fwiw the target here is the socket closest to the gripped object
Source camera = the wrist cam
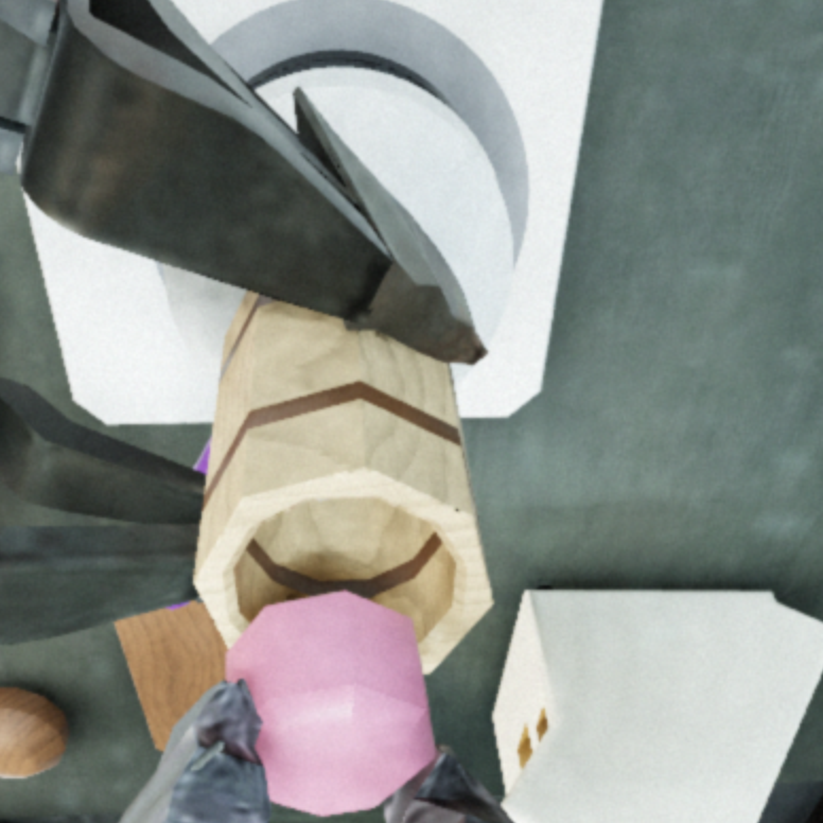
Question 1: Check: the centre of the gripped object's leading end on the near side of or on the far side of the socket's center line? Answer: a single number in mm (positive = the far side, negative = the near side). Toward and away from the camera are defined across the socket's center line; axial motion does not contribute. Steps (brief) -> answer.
Leading end at (324, 637), socket at (346, 593)
Gap along the axis ≈ 5.9 mm
Pushed straight in, it lands at (324, 609)
Its miss has a component of 16.7 px to the far side
Scale that way ≈ 4.85 px/mm
Offset = 16.7 / 4.85 = 3.4 mm
So: 3.4
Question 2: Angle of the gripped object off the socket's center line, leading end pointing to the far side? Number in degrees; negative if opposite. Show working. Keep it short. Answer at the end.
Leading end at (324, 637)
20 mm back along its center line: (332, 747)
If it were straight, that would be at (323, 742)
The difference has a component of 5.9 px to the far side
At about 4.61 px/mm, that's 5.9 / 4.61 = 1.3 mm
Its back end leans asin(1.3 / 20) = 4° that way, so its leading end points to the near side
So: -4
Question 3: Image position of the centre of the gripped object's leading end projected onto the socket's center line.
(346, 620)
